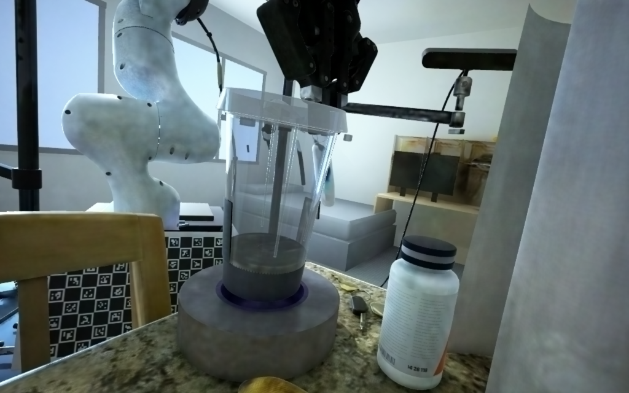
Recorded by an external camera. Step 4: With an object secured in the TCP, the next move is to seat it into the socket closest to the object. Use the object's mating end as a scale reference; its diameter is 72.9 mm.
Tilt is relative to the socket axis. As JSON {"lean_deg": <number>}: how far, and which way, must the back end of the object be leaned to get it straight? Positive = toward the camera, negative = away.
{"lean_deg": -5}
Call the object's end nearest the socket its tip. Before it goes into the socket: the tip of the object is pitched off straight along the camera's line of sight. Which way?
Away from the lens
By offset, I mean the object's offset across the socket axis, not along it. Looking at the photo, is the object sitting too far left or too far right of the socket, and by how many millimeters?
Too far left, 1.9 mm
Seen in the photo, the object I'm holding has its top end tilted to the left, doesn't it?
No
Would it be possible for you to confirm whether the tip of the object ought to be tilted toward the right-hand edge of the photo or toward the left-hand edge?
It ought to be tilted toward the right-hand edge.
